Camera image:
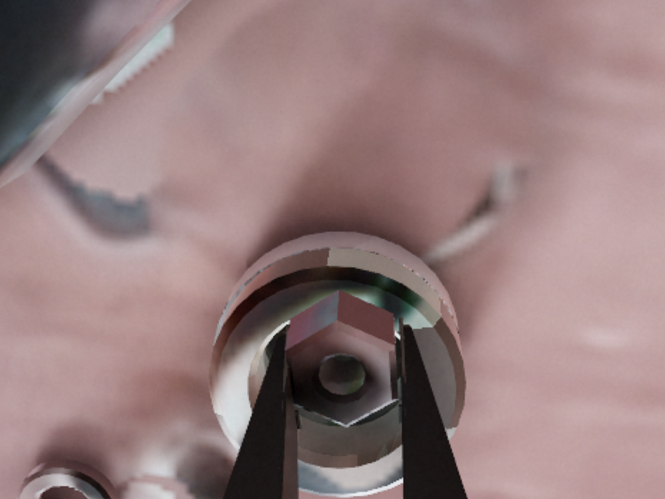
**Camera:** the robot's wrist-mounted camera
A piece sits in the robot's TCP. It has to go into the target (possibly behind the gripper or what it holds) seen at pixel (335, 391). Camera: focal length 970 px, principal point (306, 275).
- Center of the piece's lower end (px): (343, 339)
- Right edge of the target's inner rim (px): (422, 403)
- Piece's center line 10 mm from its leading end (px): (341, 378)
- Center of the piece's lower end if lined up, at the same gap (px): (332, 412)
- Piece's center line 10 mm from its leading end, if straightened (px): (339, 371)
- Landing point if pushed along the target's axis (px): (346, 320)

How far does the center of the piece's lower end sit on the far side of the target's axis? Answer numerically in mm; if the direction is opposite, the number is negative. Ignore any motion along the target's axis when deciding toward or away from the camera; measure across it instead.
-11.4

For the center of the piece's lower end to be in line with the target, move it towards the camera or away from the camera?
Away

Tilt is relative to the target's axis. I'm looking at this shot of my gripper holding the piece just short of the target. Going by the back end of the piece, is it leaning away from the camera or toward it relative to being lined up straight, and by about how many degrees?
Away from the camera, 5.3°

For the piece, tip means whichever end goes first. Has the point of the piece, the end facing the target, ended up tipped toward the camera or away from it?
Toward the camera
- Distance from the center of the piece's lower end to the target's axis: 11.4 mm
